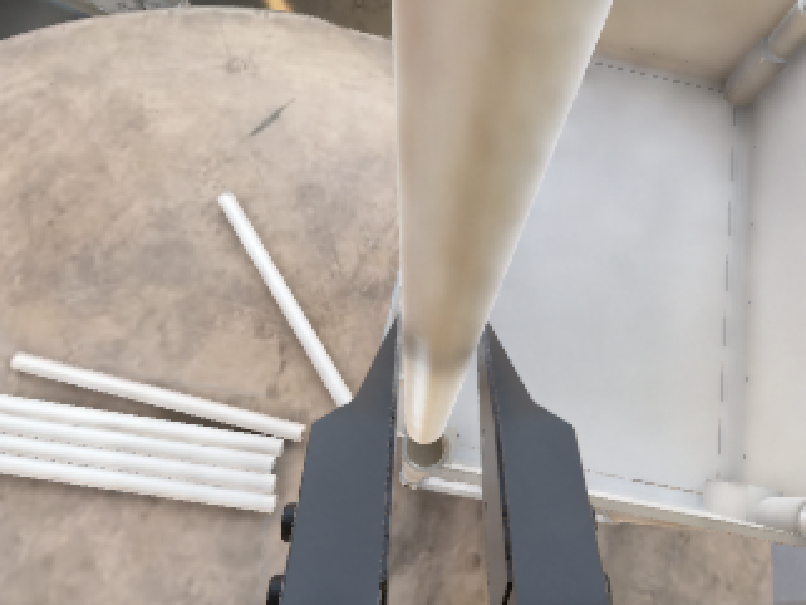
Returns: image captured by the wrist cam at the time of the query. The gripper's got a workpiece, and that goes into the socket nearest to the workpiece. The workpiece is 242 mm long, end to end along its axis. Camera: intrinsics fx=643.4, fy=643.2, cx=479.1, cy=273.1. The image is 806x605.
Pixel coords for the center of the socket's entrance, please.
(426, 447)
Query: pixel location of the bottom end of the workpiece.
(425, 423)
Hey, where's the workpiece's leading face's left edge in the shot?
(405, 423)
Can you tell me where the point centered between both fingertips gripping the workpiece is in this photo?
(440, 304)
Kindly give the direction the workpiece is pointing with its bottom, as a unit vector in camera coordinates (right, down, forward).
[-0.10, 0.36, 0.93]
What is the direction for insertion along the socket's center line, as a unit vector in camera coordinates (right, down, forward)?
[-0.12, 0.33, 0.94]
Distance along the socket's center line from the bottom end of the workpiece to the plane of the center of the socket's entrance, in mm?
Hard to tell from nearly end-on: about 0 to 22 mm. A side view would settle it.
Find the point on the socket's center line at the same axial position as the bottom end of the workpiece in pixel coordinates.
(427, 445)
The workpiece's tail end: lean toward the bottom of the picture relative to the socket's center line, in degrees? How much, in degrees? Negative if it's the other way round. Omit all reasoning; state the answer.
-2
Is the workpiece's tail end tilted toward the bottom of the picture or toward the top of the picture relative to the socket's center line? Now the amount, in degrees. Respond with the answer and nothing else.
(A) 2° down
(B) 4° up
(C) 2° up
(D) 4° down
C
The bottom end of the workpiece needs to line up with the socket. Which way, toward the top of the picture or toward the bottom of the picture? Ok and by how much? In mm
Down, 8 mm
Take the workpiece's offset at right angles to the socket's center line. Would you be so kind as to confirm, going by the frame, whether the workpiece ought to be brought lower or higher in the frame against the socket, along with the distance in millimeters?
Lower, 8 mm
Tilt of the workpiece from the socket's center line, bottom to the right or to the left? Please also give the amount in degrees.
Right, 1°
